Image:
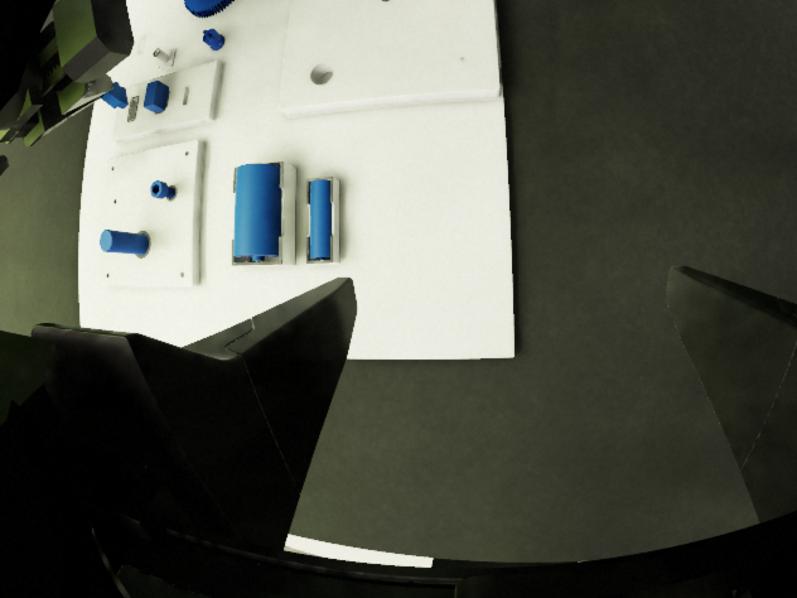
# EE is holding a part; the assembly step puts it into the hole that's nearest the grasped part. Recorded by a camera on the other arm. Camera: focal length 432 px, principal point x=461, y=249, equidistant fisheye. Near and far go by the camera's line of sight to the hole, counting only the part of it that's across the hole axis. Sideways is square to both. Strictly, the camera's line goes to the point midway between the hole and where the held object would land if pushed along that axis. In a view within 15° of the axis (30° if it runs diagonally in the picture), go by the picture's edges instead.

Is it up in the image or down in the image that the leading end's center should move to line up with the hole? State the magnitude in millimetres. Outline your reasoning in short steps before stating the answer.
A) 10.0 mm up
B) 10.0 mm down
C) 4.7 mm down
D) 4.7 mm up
Leading end at x=124, y=98, hole at x=133, y=108
Gap along the axis ≈ 14.3 mm
Pushed straight in, it lands at x=135, y=103
Its miss has a component of 5.5 px up in the image
Scale that way ≈ 1.17 px/mm
Offset = 5.5 / 1.17 = 4.7 mm
Final answer: C
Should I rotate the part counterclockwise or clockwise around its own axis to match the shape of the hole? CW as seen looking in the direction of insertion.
Clockwise
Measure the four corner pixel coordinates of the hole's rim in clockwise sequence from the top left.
x=132, y=99, x=137, y=97, x=134, y=118, x=128, y=120
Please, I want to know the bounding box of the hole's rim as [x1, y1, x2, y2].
[128, 97, 137, 120]
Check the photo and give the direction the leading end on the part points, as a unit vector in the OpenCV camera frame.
[0.07, -0.02, 1.00]
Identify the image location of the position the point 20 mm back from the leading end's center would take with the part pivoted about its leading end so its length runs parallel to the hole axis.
x=108, y=90
